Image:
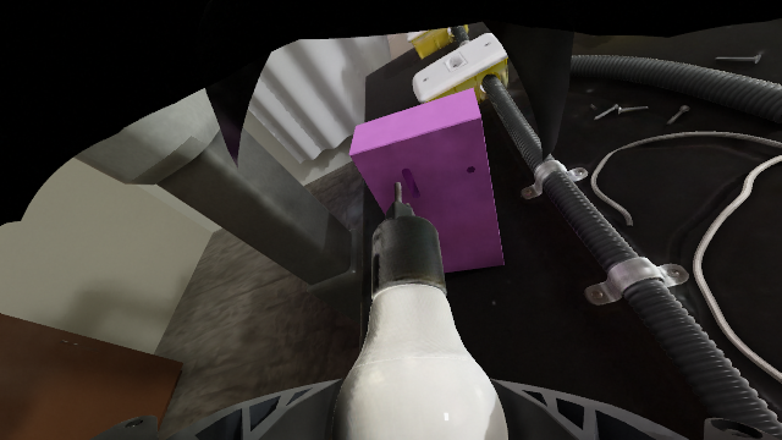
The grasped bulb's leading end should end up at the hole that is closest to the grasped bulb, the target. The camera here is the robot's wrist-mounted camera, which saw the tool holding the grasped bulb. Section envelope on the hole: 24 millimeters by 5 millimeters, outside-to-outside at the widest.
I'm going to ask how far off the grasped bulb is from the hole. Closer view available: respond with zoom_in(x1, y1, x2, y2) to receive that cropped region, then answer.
zoom_in(290, 150, 550, 410)
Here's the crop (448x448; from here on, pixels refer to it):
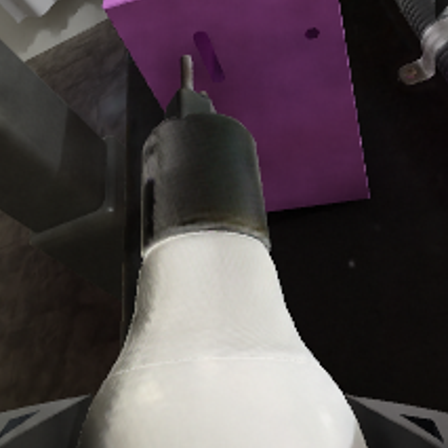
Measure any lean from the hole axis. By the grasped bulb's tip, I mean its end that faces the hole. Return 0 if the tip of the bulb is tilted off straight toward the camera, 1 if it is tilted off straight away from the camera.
0
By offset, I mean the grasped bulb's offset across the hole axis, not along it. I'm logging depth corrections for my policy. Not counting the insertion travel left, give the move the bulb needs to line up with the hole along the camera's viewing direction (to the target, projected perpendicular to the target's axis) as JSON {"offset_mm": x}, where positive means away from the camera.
{"offset_mm": -5}
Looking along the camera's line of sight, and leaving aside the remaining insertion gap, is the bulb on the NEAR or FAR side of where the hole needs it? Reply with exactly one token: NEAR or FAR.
FAR
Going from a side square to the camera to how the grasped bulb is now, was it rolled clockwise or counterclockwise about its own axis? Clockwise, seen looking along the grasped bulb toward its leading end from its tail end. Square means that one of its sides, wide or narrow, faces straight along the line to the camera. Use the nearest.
Counterclockwise
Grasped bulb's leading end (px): (194, 76)
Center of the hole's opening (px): (209, 58)
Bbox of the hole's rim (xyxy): [193, 31, 224, 82]
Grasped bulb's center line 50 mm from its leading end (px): (203, 210)
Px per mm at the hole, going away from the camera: 2.2
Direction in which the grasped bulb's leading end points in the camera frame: [-0.03, -0.79, 0.61]
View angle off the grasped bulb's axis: 47 deg
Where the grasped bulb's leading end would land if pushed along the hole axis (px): (194, 69)
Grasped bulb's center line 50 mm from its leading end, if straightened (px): (188, 207)
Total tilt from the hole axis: 5 deg
